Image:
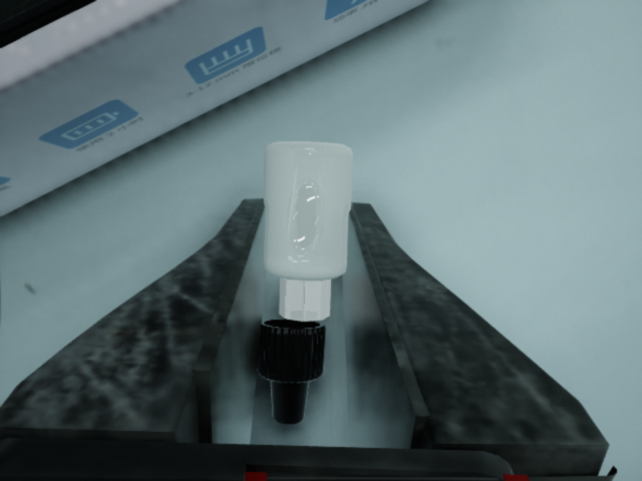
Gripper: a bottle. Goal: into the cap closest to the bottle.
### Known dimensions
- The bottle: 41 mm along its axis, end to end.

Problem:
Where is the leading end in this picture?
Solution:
[304, 314]
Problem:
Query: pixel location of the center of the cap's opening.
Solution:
[292, 323]
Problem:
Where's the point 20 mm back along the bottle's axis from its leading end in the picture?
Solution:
[306, 232]
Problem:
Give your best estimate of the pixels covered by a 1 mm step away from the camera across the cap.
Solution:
0.6
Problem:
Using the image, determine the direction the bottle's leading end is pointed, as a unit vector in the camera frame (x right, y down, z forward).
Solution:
[-0.03, 0.99, 0.11]
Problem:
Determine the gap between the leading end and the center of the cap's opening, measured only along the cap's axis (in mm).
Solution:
2.2
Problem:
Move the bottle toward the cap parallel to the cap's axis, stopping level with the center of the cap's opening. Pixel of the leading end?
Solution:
[304, 324]
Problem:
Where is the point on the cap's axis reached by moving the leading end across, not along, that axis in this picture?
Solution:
[292, 314]
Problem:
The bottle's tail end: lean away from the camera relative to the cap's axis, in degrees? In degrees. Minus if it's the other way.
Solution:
-6
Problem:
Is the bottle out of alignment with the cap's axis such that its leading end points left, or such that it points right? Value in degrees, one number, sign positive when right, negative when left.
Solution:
1
